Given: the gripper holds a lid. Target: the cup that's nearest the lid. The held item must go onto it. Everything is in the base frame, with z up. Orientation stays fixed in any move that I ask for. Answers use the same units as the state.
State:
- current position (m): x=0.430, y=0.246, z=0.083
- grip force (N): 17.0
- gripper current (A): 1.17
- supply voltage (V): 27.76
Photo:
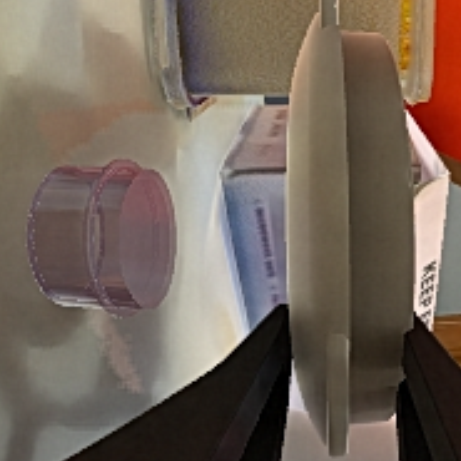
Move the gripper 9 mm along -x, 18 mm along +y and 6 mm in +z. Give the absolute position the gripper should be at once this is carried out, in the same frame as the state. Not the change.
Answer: x=0.421, y=0.264, z=0.089
